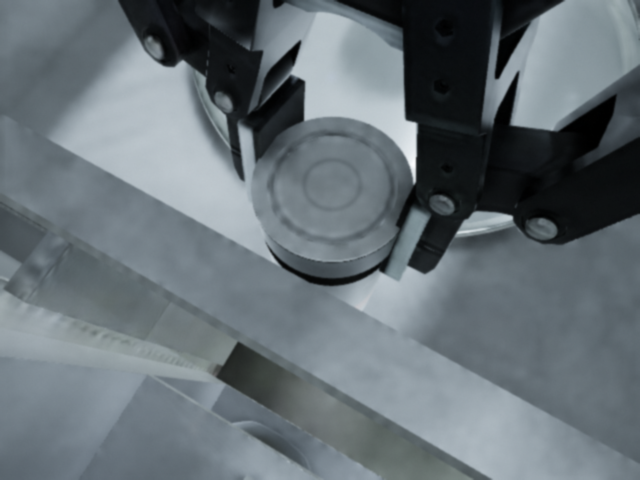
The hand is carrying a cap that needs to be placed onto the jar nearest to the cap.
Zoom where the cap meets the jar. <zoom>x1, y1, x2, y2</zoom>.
<zoom>140, 50, 430, 340</zoom>
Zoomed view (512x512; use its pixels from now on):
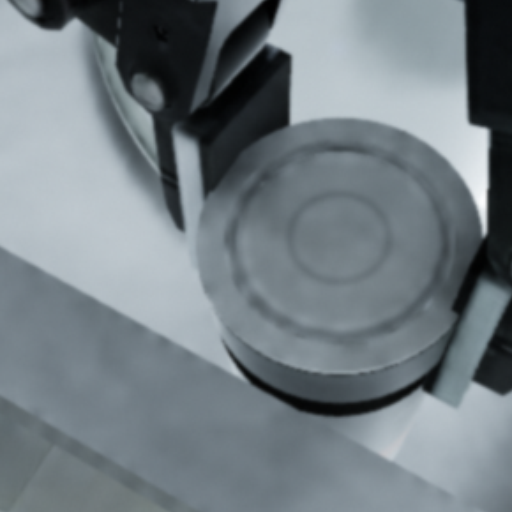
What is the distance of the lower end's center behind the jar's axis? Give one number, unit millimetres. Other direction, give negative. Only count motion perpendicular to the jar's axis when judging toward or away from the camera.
0
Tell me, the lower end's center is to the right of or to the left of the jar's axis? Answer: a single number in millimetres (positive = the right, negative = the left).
0
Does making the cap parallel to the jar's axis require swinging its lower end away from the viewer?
Yes
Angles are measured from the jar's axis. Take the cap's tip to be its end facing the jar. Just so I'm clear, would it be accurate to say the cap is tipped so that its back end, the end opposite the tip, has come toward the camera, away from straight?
No
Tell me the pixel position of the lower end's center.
(339, 277)
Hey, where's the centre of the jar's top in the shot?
(337, 295)
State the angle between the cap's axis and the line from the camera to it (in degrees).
26
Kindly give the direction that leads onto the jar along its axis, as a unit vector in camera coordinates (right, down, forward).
[0.00, 0.32, 0.95]
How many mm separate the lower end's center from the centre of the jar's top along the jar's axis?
9 mm
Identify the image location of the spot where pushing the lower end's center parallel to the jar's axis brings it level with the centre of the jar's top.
(337, 297)
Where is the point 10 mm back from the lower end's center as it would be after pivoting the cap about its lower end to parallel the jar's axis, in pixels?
(340, 250)
